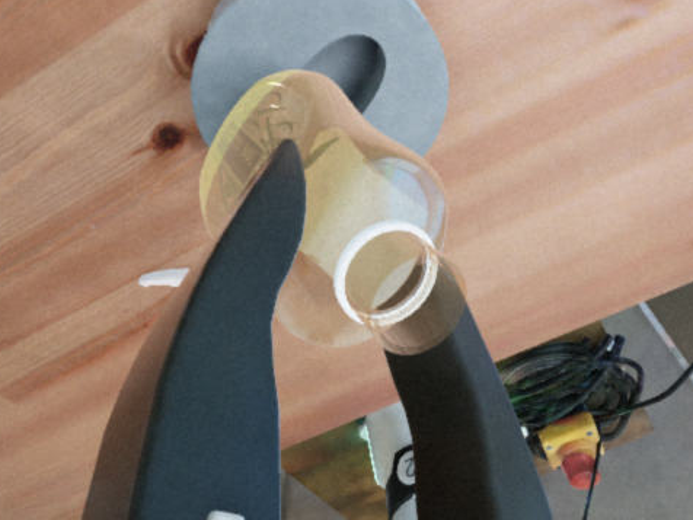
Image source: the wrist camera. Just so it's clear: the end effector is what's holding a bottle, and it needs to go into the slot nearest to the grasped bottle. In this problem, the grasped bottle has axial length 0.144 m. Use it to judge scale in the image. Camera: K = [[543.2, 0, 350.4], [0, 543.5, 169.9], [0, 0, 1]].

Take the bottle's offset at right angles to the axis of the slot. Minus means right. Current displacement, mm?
29.2 mm
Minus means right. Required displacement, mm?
-29.2 mm
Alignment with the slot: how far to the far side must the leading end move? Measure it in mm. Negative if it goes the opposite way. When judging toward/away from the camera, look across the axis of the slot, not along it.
-7.4
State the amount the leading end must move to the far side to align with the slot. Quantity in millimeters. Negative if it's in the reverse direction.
-7.4
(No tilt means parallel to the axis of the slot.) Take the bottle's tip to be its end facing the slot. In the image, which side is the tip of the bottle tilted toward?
Left
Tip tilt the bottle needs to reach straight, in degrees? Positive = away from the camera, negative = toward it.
-18°
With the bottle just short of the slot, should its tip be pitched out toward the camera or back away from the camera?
Out toward the camera
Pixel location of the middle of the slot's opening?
(322, 103)
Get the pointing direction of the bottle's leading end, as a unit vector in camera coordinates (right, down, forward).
[-0.37, -0.26, 0.89]
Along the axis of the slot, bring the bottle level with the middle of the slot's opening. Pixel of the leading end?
(260, 116)
